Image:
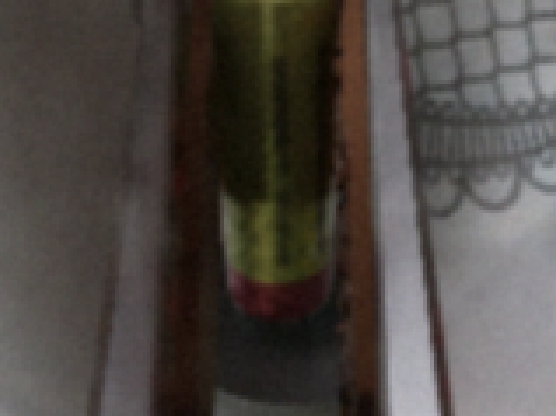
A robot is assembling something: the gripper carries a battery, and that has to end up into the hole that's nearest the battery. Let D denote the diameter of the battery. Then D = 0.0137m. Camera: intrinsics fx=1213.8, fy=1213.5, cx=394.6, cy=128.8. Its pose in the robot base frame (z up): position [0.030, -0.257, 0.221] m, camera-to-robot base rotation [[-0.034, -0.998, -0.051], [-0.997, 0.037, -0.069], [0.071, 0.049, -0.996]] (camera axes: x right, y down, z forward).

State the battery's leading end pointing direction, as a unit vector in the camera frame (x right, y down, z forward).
[-0.04, 0.80, 0.59]

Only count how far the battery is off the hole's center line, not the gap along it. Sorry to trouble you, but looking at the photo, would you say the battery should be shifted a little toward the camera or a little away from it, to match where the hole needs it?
away

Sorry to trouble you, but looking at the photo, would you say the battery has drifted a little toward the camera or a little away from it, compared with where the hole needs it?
toward

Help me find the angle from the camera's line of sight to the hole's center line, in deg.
44 degrees

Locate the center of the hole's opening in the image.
(296, 305)

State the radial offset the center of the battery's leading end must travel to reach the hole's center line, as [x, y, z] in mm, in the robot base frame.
[0.6, -2.0, -0.9]

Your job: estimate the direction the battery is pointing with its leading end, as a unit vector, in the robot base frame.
[-0.83, 0.03, -0.55]

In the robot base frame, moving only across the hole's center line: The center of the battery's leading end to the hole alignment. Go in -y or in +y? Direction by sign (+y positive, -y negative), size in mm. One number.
-2

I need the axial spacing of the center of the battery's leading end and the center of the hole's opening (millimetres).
3 mm

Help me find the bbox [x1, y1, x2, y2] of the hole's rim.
[235, 263, 356, 351]

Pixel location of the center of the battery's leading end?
(280, 298)

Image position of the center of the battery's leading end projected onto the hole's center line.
(295, 292)

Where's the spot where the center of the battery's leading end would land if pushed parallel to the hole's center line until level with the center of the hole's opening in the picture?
(281, 311)

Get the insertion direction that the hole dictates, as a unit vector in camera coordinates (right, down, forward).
[-0.02, 0.79, 0.61]

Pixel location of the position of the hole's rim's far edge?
(294, 263)

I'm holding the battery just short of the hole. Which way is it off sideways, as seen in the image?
Left.
